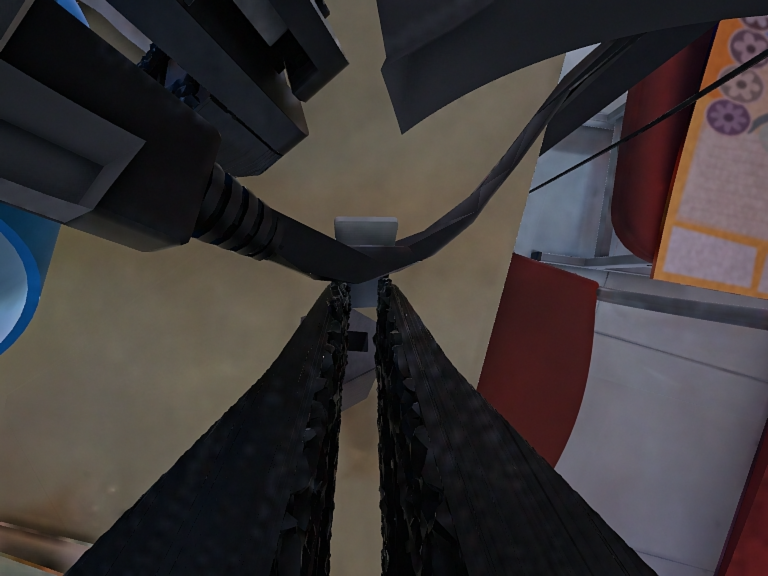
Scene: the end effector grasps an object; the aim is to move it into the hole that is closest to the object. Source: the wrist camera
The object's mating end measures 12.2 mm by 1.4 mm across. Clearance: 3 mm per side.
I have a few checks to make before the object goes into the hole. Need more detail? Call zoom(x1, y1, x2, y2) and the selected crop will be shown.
zoom(230, 160, 480, 410)
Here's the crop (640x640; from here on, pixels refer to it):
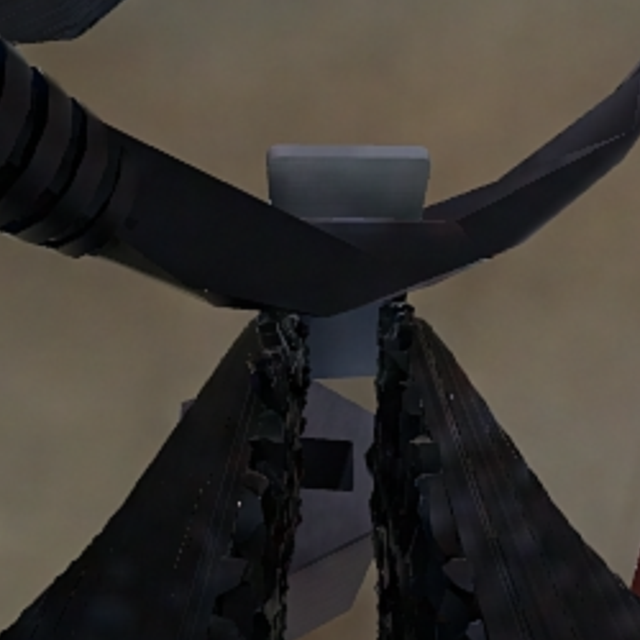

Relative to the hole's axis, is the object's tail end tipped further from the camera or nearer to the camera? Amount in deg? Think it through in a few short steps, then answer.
If it were straight, the object would be seen about 38° from end-on
It's seen about 32° from end-on
Its tail end leans 38 - 32 = 6° nearer to the camera, so its leading end points further from the camera
So: Nearer, 6 deg

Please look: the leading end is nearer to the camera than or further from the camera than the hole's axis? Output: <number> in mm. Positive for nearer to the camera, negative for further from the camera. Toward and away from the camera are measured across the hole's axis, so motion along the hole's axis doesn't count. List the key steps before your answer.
Leading end at [337, 373], hole at [282, 460]
Gap along the axis ≈ 18.6 mm
Pushed straight in, it lands at [315, 461]
Its miss has a component of 5.8 px further from the camera
Scale that way ≈ 6.94 px/mm
Offset = 5.8 / 6.94 = 0.8 mm
So: -0.8

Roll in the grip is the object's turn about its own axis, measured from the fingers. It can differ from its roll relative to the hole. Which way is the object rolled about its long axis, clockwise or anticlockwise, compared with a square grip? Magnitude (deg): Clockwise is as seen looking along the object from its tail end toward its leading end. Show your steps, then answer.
Across its leading end, its midline runs from [282, 376] to [391, 371]
Square in the fingers, that would run from [282, 372] to [391, 374]
So it's rolled about 5° anticlockwise
So: Anticlockwise, 5 deg

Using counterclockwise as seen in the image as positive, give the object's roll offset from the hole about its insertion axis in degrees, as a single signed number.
5

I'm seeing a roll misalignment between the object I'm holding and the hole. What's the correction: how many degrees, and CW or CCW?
5° CW

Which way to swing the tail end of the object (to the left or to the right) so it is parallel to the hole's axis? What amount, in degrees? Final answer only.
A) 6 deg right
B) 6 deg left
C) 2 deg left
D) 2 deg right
A
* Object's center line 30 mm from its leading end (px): [351, 162]
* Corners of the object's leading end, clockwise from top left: [281, 370], [390, 365], [392, 376], [282, 381]
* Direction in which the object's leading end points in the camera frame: [-0.10, 0.58, 0.81]
